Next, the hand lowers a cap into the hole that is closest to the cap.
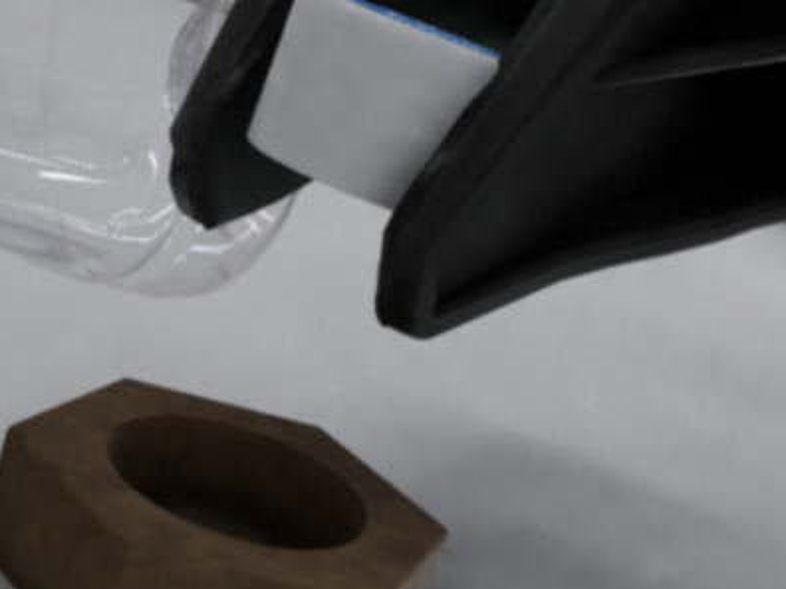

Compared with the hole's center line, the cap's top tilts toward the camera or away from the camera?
Away
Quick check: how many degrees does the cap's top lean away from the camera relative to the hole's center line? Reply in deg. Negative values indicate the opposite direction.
3
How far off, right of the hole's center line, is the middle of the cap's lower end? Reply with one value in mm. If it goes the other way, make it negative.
2.9
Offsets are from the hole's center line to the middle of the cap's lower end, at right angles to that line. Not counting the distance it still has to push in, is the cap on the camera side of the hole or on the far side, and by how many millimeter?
On the far side, 16.3 mm.
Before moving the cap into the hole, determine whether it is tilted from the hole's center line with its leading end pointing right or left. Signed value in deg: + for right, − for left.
-2
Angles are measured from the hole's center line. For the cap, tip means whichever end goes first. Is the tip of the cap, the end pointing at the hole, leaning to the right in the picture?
No
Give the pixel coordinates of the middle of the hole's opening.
x=238, y=478
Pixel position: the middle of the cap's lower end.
x=366, y=181
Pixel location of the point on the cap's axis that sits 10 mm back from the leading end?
x=397, y=99
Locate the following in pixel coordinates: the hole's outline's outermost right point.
x=367, y=522
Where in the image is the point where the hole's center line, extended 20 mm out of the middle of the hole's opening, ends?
x=292, y=321
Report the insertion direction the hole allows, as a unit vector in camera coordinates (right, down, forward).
[-0.31, 0.87, 0.38]
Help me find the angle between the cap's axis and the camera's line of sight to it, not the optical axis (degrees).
82
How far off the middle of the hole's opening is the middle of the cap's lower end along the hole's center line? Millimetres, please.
34.2 mm
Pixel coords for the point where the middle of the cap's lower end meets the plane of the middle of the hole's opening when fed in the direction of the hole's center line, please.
x=277, y=438
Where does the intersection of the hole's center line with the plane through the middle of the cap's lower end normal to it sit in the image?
x=333, y=199
